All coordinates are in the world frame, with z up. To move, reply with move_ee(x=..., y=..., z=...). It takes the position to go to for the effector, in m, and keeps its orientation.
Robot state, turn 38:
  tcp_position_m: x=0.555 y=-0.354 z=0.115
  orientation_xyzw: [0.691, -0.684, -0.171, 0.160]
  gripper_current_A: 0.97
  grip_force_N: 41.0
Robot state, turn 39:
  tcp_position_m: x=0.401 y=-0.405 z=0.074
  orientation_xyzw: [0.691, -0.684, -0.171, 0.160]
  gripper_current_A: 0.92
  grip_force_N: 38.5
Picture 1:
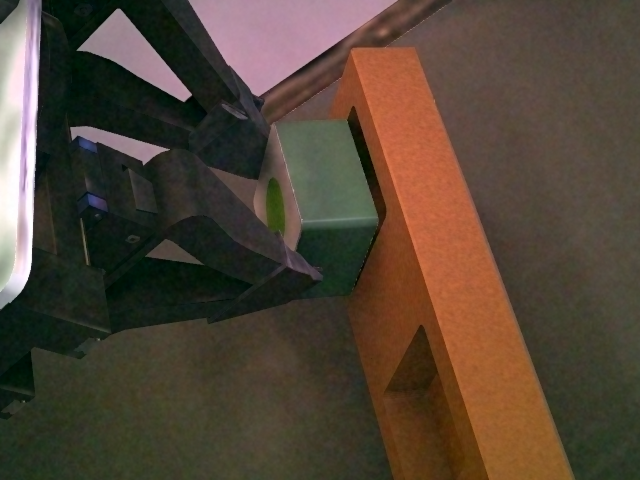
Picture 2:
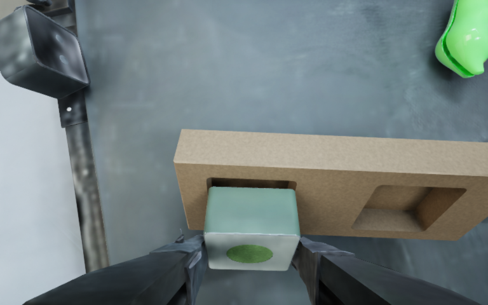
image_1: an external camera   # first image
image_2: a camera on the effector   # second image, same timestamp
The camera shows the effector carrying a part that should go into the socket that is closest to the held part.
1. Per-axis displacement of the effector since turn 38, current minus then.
x=-0.154 y=-0.051 z=-0.041
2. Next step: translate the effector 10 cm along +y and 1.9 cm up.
move_ee(x=0.401, y=-0.305, z=0.093)
